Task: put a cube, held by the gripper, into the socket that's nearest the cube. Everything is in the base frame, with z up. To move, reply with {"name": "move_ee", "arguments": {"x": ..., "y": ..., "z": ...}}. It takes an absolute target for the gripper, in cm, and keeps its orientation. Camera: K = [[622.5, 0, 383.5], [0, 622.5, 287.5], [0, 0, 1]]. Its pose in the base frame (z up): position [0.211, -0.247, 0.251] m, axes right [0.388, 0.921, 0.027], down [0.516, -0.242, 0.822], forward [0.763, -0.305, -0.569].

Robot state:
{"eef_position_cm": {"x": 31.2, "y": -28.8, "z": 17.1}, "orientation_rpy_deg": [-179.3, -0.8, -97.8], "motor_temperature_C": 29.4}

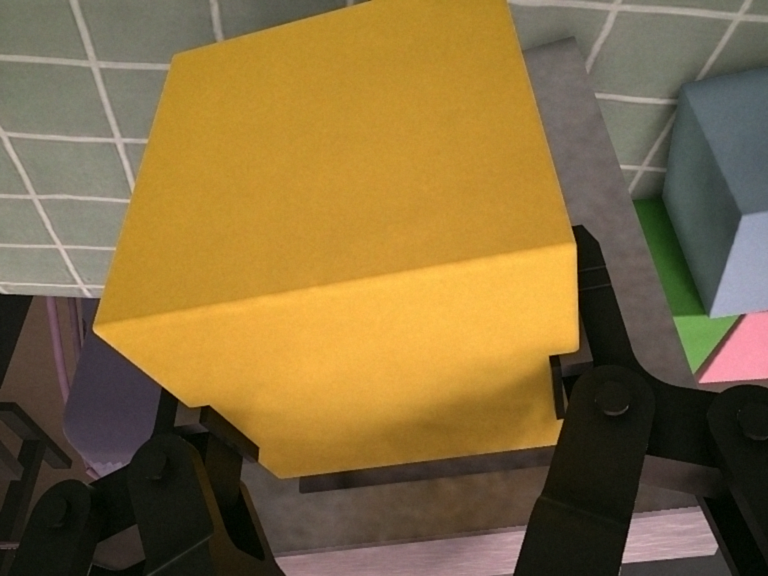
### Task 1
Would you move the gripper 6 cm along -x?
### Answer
{"name": "move_ee", "arguments": {"x": 25.2, "y": -28.8, "z": 17.1}}
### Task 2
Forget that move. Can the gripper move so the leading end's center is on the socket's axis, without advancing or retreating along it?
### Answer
{"name": "move_ee", "arguments": {"x": 31.2, "y": -29.1, "z": 16.7}}
